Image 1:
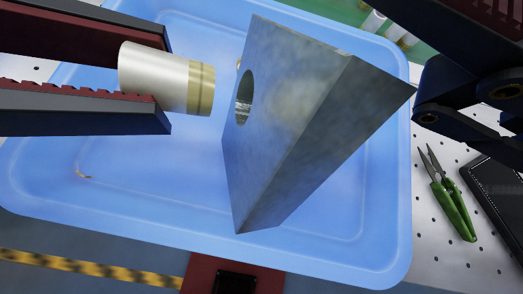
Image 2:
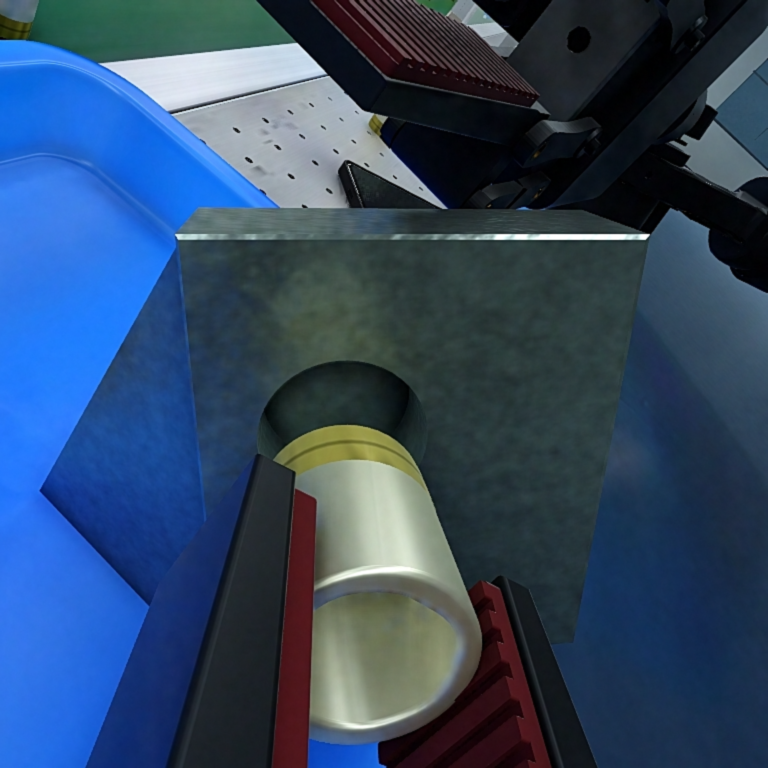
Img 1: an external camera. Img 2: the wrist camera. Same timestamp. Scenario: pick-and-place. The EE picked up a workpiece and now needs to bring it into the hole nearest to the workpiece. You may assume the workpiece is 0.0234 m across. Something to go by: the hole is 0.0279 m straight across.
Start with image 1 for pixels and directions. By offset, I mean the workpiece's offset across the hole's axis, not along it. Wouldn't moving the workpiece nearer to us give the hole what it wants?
Yes
